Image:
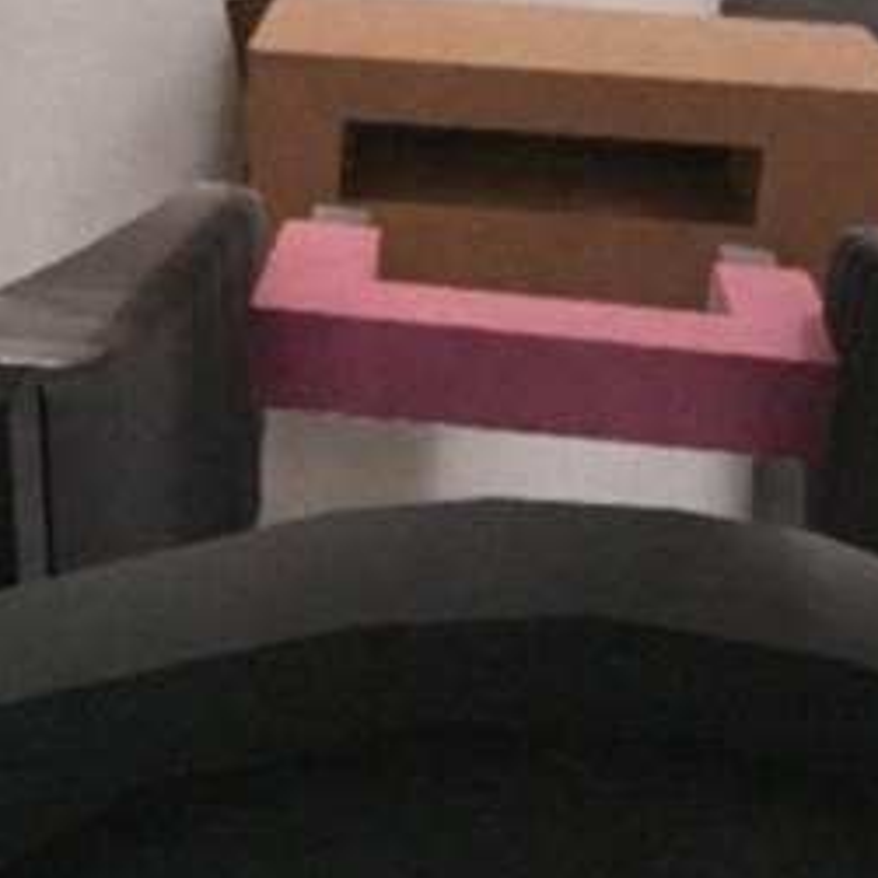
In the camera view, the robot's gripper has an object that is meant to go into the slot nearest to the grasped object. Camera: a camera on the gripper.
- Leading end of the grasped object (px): (539, 238)
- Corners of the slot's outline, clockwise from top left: (342, 119), (764, 147), (754, 226), (338, 199)
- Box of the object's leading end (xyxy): [327, 201, 752, 275]
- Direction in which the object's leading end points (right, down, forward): [0.02, -0.30, 0.95]
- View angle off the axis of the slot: 15 degrees
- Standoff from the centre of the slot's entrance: 29 mm
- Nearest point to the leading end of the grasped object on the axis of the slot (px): (561, 255)
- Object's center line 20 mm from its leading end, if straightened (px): (546, 309)
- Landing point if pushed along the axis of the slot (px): (531, 159)

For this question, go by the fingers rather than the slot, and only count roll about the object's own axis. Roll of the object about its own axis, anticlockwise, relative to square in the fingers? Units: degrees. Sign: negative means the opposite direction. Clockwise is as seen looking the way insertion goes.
-3

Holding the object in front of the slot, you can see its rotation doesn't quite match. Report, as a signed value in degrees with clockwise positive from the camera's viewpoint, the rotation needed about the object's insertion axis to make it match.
-2 degrees

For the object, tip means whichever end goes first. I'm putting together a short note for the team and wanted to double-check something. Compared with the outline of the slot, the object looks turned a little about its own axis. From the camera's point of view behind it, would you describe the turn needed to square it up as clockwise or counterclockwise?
Counterclockwise

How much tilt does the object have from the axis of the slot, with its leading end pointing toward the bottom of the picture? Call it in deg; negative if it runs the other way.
+1

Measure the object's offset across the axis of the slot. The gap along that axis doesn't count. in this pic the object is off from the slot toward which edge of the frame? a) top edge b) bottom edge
a

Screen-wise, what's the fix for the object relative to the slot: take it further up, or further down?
Take it further down on the screen.

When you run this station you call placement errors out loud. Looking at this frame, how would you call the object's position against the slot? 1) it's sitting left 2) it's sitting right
1

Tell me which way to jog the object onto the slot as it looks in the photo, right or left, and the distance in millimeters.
Right, 2 millimeters
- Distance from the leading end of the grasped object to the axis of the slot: 3 mm
